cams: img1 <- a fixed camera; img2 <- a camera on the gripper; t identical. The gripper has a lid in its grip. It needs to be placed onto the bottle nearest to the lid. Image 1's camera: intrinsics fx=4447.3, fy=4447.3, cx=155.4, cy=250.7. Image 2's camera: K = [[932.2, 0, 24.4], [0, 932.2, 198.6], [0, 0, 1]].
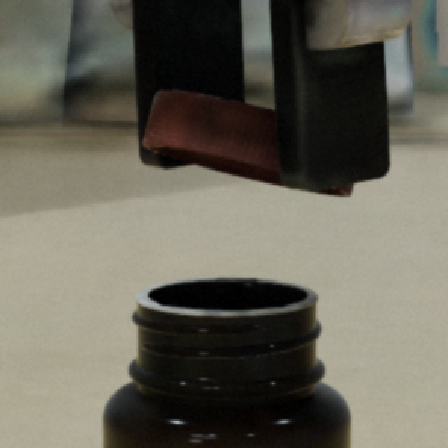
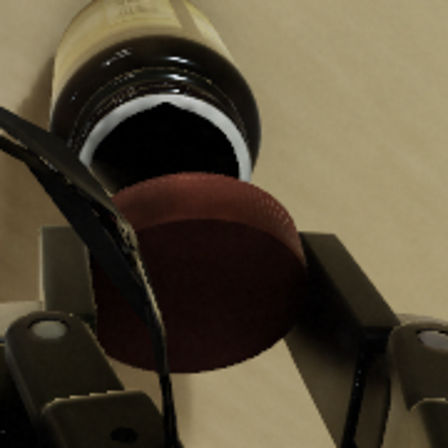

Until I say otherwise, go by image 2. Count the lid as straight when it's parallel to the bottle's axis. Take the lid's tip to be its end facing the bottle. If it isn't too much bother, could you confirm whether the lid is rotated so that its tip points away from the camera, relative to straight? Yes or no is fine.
No
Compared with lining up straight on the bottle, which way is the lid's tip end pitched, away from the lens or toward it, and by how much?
Toward the lens, 19°
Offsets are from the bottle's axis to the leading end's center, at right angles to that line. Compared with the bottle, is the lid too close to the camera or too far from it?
Too far
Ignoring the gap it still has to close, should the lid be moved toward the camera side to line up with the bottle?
Yes
